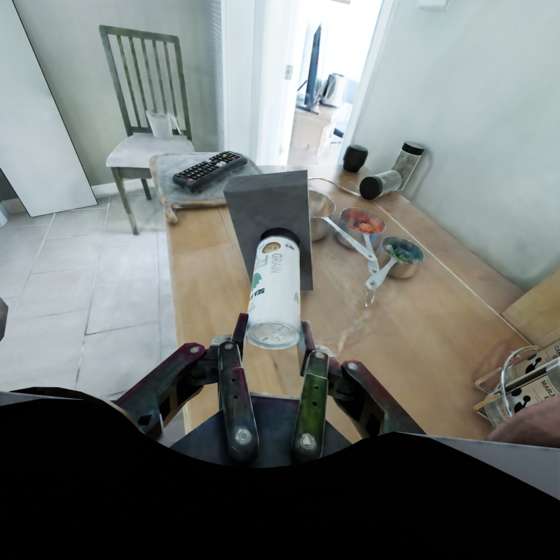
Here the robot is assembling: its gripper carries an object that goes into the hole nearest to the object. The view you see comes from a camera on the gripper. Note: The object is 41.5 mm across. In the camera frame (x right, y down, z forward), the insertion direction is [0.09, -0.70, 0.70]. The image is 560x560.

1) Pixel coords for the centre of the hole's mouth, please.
(279, 245)
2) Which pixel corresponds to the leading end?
(278, 252)
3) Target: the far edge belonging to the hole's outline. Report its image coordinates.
(277, 261)
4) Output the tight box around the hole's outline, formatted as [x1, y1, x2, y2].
[258, 227, 300, 261]
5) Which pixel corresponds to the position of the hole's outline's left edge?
(258, 242)
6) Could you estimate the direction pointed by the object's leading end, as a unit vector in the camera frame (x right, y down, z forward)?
[0.04, -0.74, 0.67]
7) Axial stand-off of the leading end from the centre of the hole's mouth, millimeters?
11.1 mm
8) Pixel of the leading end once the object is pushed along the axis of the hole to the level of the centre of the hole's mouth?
(279, 245)
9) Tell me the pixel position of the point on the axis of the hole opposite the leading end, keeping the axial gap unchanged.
(278, 252)
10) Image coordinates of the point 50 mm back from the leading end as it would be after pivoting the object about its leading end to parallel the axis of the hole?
(272, 290)
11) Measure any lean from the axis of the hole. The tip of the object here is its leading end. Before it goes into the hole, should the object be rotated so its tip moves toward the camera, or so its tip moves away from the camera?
It should be rotated so its tip moves away from the camera.
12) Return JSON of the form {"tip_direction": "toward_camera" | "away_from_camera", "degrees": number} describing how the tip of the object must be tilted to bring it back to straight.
{"tip_direction": "away_from_camera", "degrees": 3}
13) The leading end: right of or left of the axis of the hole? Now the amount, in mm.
left, 0.3 mm
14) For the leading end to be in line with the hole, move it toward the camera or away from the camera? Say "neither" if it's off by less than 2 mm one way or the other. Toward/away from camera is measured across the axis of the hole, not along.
neither
